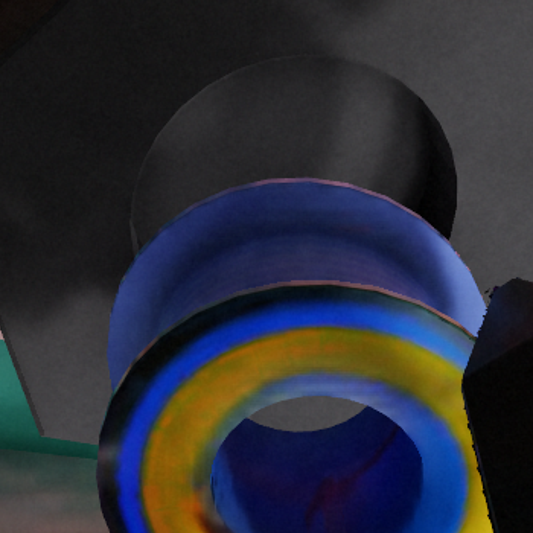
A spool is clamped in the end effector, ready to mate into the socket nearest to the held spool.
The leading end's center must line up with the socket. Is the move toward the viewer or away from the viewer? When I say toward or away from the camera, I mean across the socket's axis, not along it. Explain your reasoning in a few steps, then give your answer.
Leading end at (299, 354), socket at (298, 215)
Gap along the axis ≈ 28.0 mm
Pushed straight in, it lands at (260, 238)
Its miss has a component of 8.5 px away from the viewer
Scale that way ≈ 6.67 px/mm
Offset = 8.5 / 6.67 = 1.3 mm
Final answer: toward

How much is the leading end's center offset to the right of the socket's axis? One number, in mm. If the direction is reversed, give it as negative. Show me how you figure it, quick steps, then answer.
Leading end at (299, 354), socket at (298, 215)
Gap along the axis ≈ 28.0 mm
Pushed straight in, it lands at (260, 238)
Its miss has a component of 43.7 px to the left
Scale that way ≈ 7.63 px/mm
Offset = 43.7 / 7.63 = 5.7 mm
Final answer: -5.7

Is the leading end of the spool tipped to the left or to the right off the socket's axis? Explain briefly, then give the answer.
Leading end at (299, 354)
20 mm back along its center line: (290, 466)
If it were straight, that would be at (336, 465)
The difference has a component of 43.9 px to the left
At about 10.26 px/mm, that's 43.9 / 10.26 = 4.3 mm
Its tail end leans asin(4.3 / 20) = 12° that way, so its leading end points to the right
Final answer: right

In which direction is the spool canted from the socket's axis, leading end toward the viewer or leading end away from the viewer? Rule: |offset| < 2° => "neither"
away

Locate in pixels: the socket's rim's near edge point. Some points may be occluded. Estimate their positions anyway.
(243, 65)

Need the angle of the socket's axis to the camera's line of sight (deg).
29

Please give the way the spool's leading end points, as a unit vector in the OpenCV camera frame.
[0.01, -0.46, 0.89]

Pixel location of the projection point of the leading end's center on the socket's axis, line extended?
(344, 327)
